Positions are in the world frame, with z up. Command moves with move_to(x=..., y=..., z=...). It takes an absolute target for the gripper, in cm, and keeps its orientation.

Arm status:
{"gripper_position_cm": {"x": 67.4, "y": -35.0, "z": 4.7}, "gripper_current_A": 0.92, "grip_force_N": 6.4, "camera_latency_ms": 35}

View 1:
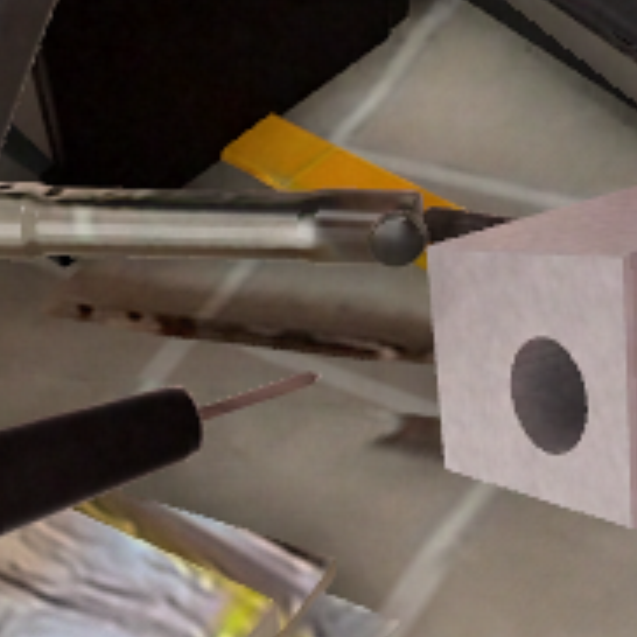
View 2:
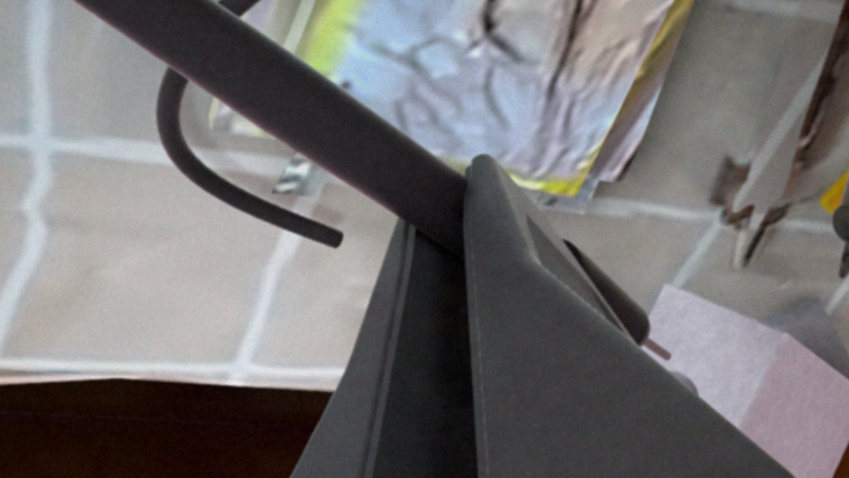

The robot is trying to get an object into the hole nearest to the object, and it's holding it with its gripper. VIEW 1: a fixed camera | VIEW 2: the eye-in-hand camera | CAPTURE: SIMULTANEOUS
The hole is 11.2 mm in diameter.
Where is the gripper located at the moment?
{"x": 67.4, "y": -35.0, "z": 4.7}
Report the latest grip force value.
6.4 N
